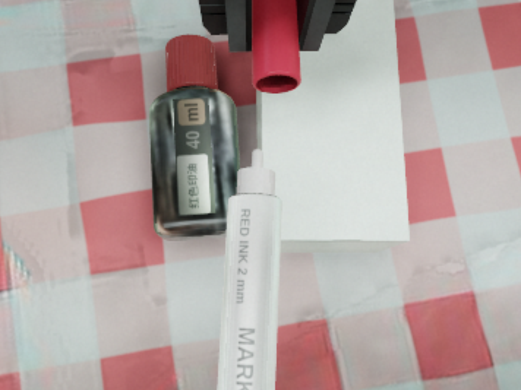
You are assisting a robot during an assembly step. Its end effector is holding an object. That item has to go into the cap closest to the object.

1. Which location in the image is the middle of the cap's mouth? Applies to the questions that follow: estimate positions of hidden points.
[277, 84]
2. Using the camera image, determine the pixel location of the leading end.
[257, 148]
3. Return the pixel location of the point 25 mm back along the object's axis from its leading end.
[253, 237]
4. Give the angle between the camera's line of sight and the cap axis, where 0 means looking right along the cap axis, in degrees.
66
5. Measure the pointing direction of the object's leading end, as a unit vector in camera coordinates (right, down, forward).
[0.05, -0.98, 0.19]
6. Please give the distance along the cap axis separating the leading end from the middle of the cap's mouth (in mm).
19.1
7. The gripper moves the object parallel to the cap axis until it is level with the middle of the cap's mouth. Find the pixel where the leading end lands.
[256, 84]
